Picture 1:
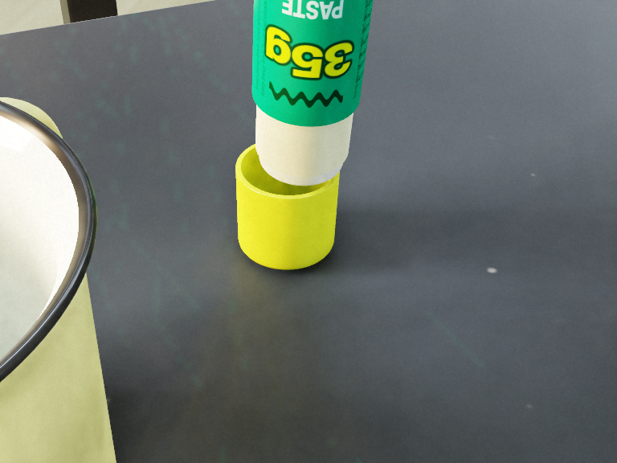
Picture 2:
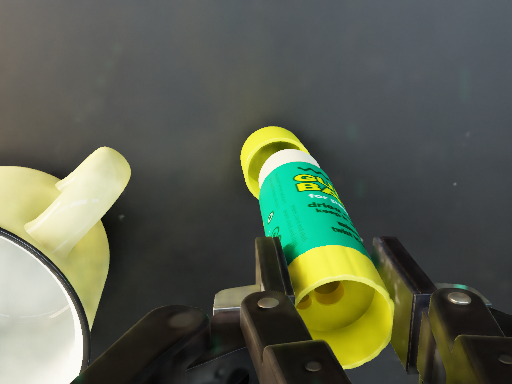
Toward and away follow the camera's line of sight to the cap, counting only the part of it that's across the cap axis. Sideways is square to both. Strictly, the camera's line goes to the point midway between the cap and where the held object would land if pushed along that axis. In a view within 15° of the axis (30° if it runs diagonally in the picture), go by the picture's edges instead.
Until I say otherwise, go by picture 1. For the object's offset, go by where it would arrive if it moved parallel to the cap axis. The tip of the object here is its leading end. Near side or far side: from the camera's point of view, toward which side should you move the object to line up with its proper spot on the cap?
Near side
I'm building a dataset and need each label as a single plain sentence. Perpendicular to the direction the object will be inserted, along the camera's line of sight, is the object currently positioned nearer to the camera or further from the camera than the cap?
It is positioned further from the camera.
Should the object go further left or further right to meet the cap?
left
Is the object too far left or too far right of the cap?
right
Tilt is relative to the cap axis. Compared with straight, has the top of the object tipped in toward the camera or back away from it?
It has tipped 5 degrees in toward the camera.
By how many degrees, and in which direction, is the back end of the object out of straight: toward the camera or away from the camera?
5°, toward the camera
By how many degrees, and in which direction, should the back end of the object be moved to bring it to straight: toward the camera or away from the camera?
5°, away from the camera
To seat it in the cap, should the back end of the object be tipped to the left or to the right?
left
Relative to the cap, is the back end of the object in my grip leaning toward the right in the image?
Yes
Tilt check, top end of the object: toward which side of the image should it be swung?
Left
